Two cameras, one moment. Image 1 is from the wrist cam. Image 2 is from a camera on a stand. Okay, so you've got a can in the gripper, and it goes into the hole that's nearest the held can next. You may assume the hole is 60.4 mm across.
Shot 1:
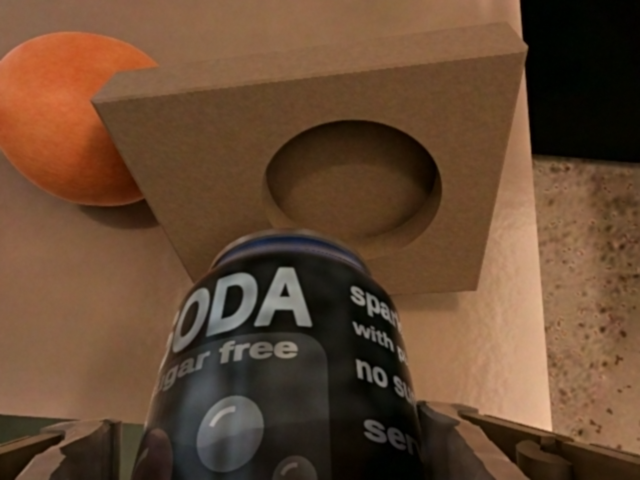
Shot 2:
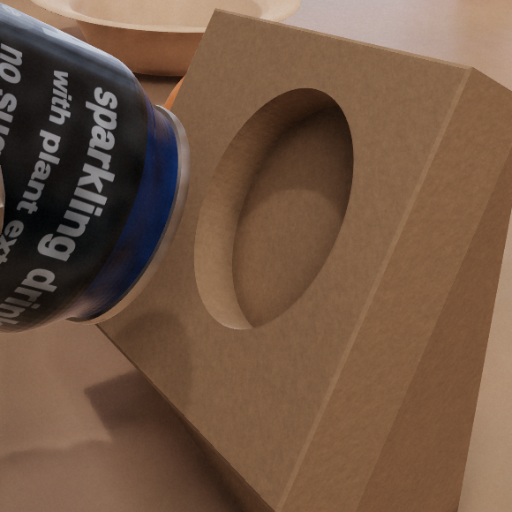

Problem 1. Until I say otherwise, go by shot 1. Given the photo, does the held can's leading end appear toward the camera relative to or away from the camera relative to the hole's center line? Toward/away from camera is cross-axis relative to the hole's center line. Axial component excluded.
Away

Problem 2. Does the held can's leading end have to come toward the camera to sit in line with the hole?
Yes

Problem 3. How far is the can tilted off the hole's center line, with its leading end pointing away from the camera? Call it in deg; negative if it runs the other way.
3

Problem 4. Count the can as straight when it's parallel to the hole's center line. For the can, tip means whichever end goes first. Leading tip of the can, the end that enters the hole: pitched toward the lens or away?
Away

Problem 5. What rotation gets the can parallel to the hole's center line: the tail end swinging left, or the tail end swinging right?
Left

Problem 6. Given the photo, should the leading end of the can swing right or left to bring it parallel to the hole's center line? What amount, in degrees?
Right, 3°

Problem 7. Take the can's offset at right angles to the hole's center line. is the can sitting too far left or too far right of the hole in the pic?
too far left

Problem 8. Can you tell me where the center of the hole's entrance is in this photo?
(350, 201)

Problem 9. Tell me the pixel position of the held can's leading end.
(291, 288)

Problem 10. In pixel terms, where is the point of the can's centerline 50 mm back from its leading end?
(284, 446)

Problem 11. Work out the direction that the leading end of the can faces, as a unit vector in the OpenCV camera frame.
[-0.02, -0.68, 0.74]

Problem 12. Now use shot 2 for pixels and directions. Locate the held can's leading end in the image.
(119, 212)

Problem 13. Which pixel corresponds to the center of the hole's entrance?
(267, 204)

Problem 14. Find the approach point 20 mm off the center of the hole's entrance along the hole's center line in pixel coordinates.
(196, 178)

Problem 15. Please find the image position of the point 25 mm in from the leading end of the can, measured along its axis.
(19, 178)

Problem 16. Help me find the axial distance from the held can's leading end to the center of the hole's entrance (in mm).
23.6 mm

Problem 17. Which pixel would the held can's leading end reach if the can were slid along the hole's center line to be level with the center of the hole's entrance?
(203, 239)

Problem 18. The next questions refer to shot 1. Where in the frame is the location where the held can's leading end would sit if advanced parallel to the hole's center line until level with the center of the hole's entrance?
(297, 238)

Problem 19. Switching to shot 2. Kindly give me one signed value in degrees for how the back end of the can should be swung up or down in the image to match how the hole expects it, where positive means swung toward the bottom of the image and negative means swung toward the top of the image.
+2°
